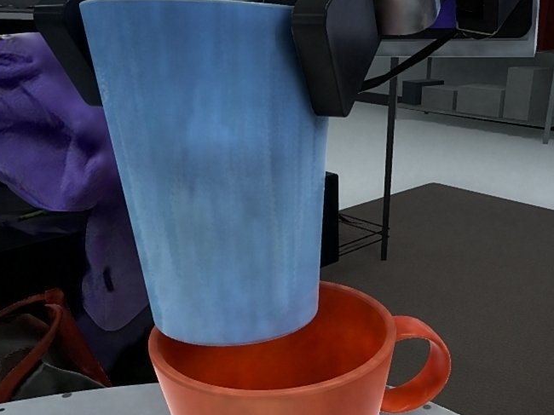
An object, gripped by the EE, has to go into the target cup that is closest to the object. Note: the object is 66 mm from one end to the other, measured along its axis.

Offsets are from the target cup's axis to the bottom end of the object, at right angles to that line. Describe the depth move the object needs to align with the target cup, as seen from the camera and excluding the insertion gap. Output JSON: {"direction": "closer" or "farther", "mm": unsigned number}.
{"direction": "closer", "mm": 2.2}
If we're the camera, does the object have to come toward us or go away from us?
toward us
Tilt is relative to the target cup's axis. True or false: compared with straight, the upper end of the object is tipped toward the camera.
False
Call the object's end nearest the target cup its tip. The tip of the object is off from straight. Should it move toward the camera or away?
away
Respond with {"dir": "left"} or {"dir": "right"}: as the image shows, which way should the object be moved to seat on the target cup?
{"dir": "right"}
